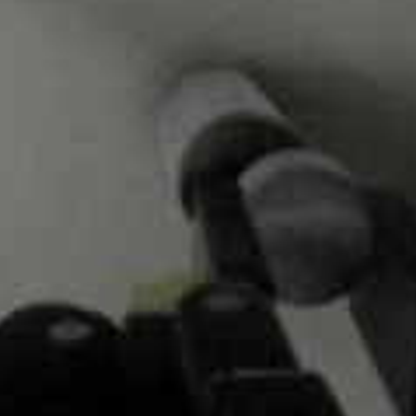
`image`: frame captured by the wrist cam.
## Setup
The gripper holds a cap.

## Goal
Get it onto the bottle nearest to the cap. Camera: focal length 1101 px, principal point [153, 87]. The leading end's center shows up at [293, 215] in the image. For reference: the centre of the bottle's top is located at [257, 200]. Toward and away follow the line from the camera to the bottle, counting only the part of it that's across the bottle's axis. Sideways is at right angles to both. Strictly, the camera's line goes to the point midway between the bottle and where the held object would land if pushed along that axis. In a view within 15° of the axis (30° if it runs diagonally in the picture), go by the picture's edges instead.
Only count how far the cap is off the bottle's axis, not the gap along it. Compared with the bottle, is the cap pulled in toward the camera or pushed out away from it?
Pushed out
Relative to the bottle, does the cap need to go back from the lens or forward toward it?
Forward toward the lens, 2.9 mm.
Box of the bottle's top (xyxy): [208, 152, 306, 247]
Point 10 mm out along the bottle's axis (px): [267, 217]
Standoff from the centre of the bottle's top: 6.7 mm
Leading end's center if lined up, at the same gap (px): [263, 211]
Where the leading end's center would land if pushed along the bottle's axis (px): [285, 203]
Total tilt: 1°
